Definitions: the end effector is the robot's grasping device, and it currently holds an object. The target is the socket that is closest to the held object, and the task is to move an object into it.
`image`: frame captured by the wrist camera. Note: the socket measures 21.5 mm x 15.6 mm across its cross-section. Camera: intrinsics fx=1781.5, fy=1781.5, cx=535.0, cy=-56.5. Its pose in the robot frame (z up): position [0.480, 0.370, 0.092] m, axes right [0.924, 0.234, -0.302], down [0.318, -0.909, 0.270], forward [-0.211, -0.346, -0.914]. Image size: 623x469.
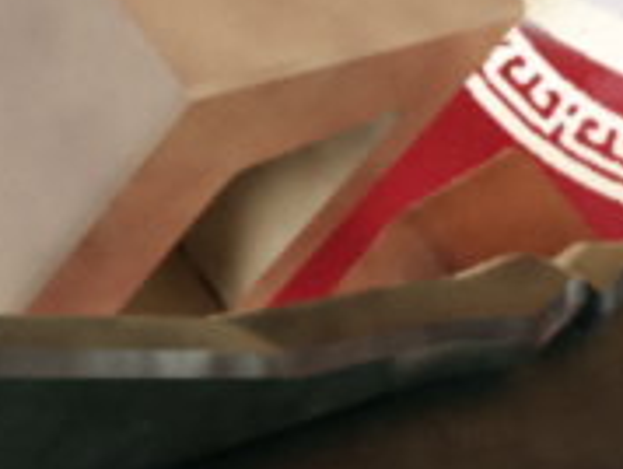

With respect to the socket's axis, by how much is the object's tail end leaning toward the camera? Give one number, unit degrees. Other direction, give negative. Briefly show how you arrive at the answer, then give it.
Leading end at (381, 249)
10 mm back along its center line: (476, 371)
If it were straight, that would be at (477, 373)
The difference has a component of 1.4 px toward the camera
At about 2.12 px/mm, that's 1.4 / 2.12 = 0.7 mm
Its tail end leans asin(0.7 / 10) = 4° that way, so its leading end points away from the camera
So: 4

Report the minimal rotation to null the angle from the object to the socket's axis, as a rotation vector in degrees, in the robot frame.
[2, 3, -2]

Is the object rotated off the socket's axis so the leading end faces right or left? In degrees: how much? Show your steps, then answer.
Leading end at (381, 249)
10 mm back along its center line: (476, 371)
If it were straight, that would be at (477, 373)
The difference has a component of 0.0 px left
At about 16.24 px/mm, that's 0.0 / 16.24 = 0.0 mm
Its tail end leans asin(0.0 / 10) = 0° that way
So: 0°

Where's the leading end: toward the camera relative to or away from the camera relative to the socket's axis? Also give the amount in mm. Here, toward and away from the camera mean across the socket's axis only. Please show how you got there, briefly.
Leading end at (381, 249), socket at (237, 242)
Gap along the axis ≈ 4.0 mm
Pushed straight in, it lands at (344, 201)
Its miss has a component of 33.3 px away from the camera
Scale that way ≈ 4.03 px/mm
Offset = 33.3 / 4.03 = 8.3 mm
So: Away, 8.3 mm

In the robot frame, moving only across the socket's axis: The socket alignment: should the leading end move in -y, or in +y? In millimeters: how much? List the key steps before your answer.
Move right ≈ -6.7 mm, along [0.49, 0.65, -0.58]
Move away from the camera ≈ -8.3 mm, along [-0.06, -0.63, -0.77]
y: -6.7 × 0.65 + -8.3 × -0.63 = 0.9 mm
So: +y, 0.9 mm

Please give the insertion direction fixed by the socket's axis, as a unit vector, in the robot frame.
[-0.87, 0.41, -0.27]

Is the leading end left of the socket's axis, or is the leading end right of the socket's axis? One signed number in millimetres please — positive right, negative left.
6.7

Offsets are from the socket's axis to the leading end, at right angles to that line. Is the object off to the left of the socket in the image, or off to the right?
It's off to the right.

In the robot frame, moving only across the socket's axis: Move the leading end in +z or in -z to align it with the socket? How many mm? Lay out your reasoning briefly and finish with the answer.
Move right ≈ -6.7 mm, along [0.49, 0.65, -0.58]
Move away from the camera ≈ -8.3 mm, along [-0.06, -0.63, -0.77]
z: -6.7 × -0.58 + -8.3 × -0.77 = 10.3 mm
So: +z, 10.3 mm

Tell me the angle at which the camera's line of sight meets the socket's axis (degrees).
75°

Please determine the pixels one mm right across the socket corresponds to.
17.2
